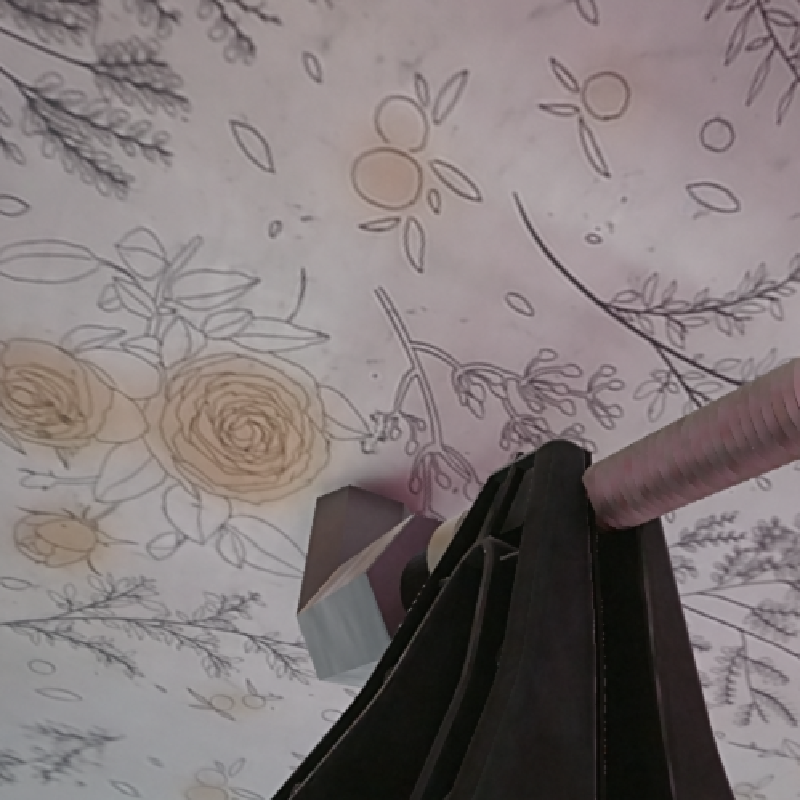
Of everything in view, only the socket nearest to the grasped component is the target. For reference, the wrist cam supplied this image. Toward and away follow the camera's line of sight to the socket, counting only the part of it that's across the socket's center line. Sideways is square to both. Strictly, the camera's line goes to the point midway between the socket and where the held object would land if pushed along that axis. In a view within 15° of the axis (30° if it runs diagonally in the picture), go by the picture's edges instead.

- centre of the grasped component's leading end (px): (466, 563)
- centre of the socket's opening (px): (444, 590)
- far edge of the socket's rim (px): (481, 572)
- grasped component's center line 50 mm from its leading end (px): (722, 444)
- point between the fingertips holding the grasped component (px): (572, 481)
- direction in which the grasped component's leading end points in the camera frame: [-0.54, 0.24, 0.81]
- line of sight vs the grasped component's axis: 33°
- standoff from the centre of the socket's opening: 2.04 cm
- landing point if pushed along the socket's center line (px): (415, 589)
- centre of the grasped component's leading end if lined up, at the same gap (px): (498, 565)

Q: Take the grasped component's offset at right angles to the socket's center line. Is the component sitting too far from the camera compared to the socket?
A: No

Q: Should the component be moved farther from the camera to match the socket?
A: Yes

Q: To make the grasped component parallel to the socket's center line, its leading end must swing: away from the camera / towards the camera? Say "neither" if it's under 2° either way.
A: away

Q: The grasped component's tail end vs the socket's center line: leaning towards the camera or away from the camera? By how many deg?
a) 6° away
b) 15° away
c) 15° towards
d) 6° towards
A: a
